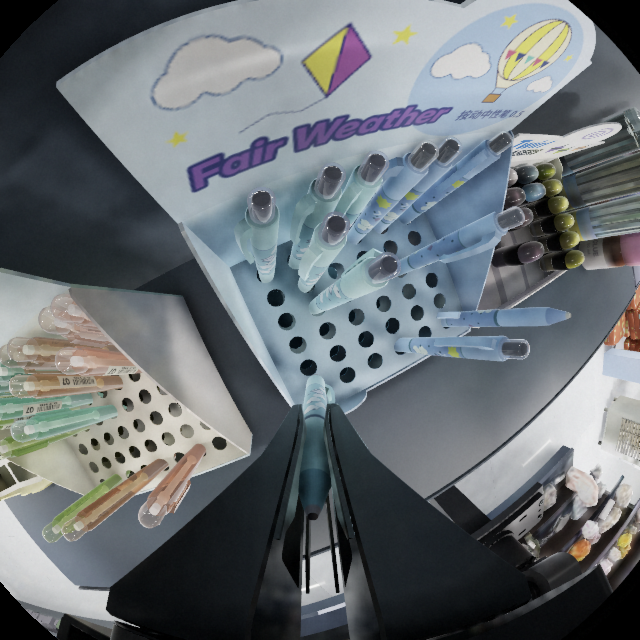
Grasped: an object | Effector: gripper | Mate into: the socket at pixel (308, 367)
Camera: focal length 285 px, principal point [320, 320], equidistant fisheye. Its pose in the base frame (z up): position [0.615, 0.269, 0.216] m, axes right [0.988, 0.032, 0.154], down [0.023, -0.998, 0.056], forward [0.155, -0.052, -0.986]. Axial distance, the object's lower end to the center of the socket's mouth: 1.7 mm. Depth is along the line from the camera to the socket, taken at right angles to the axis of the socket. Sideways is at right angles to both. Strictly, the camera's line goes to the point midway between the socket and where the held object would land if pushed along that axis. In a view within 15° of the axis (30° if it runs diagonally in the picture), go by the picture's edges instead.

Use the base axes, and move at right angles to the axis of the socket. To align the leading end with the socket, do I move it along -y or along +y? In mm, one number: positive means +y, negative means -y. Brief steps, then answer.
Move right ≈ -0.6 mm, along [0.88, 0.48, 0.00]
Move to the far side ≈ -9.1 mm, along [0.48, -0.88, 0.00]
y: -0.6 × 0.48 + -9.1 × -0.88 = 7.7 mm
So: 7.7

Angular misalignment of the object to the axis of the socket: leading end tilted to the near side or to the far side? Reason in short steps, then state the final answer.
Leading end at [315, 379]
50 mm back along its center line: [315, 399]
If it were straight, that would be at [329, 404]
The difference has a component of 10.7 px to the near side
At about 1.83 px/mm, that's 10.7 / 1.83 = 5.8 mm
Its back end leans asin(5.8 / 50) = 7° that way, so its leading end points to the far side
So: Far side

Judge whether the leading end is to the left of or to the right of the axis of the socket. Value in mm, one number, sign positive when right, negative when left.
0.6

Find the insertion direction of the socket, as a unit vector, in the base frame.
[0.00, 0.00, -1.00]

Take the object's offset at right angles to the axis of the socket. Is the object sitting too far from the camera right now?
Yes

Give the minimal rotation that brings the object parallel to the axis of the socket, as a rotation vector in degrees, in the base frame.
[3, 8, 0]

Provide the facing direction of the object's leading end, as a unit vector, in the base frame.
[0.15, -0.05, -0.99]

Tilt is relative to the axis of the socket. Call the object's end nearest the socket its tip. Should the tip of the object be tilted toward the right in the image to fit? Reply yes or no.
no

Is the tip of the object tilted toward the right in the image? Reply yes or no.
yes

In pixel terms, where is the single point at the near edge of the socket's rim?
[304, 360]

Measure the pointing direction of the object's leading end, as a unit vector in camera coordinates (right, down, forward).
[-0.01, 0.00, 1.00]

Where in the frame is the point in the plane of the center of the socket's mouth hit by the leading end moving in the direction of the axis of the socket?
[315, 378]

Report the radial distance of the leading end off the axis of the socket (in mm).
9.1
